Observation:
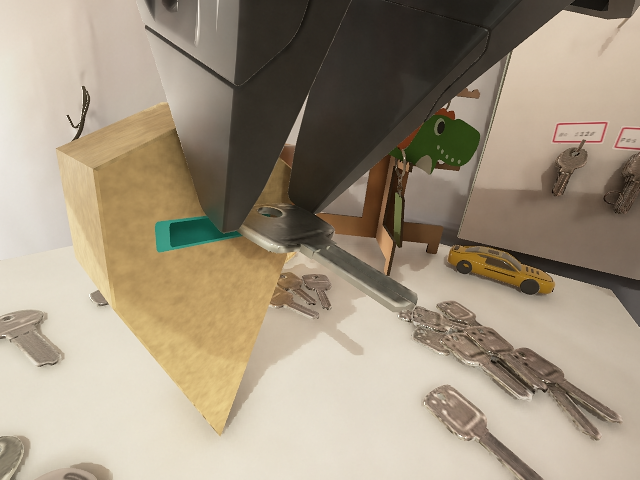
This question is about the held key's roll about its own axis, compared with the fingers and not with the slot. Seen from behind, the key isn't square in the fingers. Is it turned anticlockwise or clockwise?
clockwise

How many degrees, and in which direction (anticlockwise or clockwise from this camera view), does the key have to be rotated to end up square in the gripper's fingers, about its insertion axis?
2°, anticlockwise

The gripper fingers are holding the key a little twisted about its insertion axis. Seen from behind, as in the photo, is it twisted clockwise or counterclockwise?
Clockwise

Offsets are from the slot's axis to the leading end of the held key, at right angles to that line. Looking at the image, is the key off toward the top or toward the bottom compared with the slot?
It's off toward the top of the image.

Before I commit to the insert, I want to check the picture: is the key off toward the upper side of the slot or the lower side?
It's off toward the upper side in the picture.

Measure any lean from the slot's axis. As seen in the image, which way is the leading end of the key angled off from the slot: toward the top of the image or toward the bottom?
top

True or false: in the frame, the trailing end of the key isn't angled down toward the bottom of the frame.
False

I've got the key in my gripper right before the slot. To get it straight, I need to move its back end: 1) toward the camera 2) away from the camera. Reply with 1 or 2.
1

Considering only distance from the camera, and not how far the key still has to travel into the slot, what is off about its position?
It is too far from the camera

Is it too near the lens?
No
